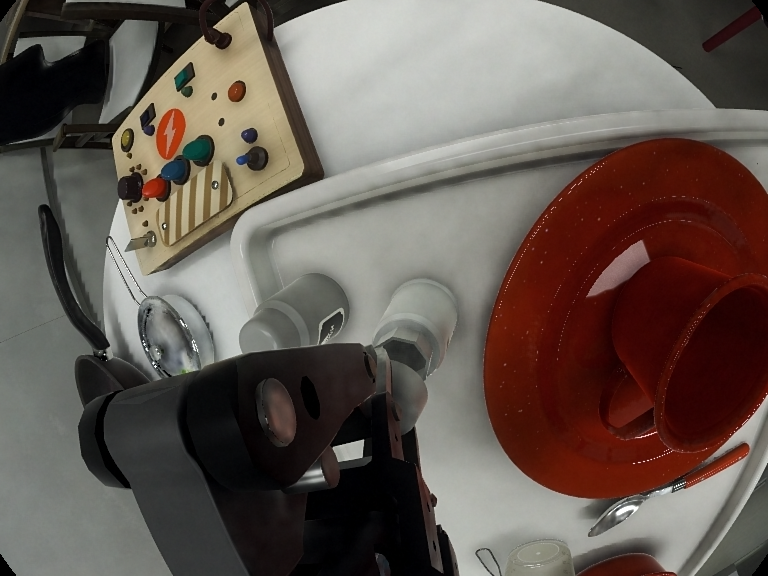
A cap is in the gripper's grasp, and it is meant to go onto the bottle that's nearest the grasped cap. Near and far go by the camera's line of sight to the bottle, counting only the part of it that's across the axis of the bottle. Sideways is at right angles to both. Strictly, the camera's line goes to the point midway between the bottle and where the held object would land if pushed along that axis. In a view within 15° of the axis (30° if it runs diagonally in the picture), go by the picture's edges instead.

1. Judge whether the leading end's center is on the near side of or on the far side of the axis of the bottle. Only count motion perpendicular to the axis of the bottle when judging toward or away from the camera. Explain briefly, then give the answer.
Leading end at (390, 391), bottle at (399, 364)
Gap along the axis ≈ 9.6 mm
Pushed straight on, it lands at (395, 379)
Its miss has a component of 15.9 px to the far side
Scale that way ≈ 1.9 px/mm
Offset = 15.9 / 1.9 = 8.4 mm
=> Far side
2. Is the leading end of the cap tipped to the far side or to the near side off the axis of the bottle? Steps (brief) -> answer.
If it were straight, the cap would be seen about 37° from end-on
It's seen about 42° from end-on
Its back end leans 42 - 37 = 5° to the far side, so its leading end points to the near side
=> Near side
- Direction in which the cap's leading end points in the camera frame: [0.30, -0.35, 0.89]
